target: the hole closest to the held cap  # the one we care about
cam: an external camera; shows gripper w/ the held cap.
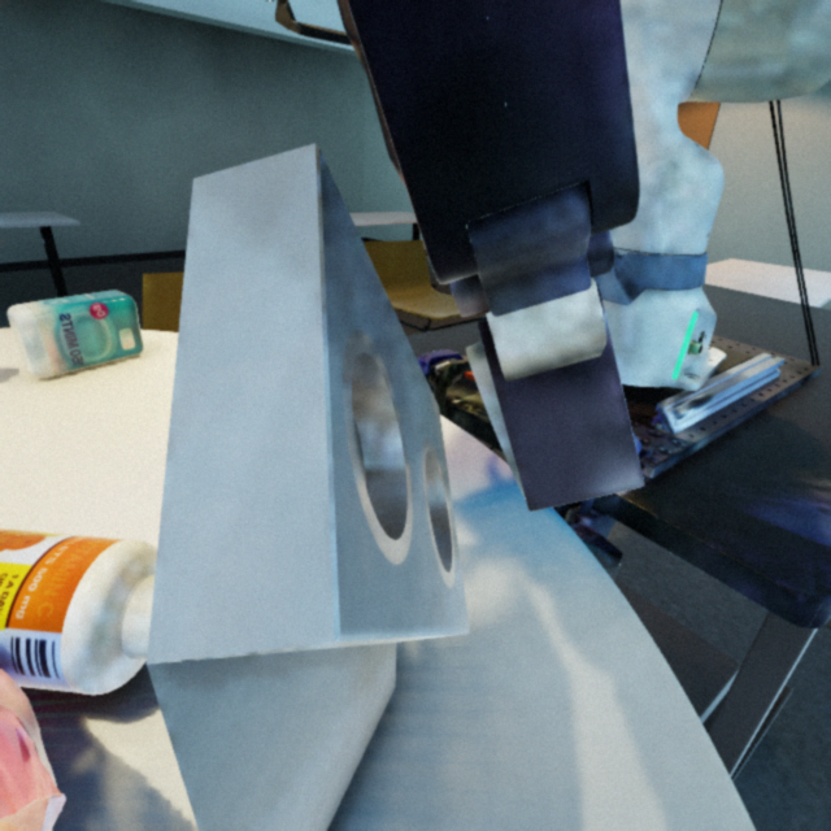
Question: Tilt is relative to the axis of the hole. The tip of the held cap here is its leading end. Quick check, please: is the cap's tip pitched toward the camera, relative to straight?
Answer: No
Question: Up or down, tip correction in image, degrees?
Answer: Up 11°
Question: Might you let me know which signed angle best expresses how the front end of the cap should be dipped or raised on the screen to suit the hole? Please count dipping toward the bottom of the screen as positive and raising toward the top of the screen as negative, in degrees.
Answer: -11°
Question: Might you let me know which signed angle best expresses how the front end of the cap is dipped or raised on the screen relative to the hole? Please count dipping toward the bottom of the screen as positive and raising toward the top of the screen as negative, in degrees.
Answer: +11°
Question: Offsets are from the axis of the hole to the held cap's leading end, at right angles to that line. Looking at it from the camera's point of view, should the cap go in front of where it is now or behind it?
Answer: front
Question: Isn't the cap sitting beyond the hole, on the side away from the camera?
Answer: Yes
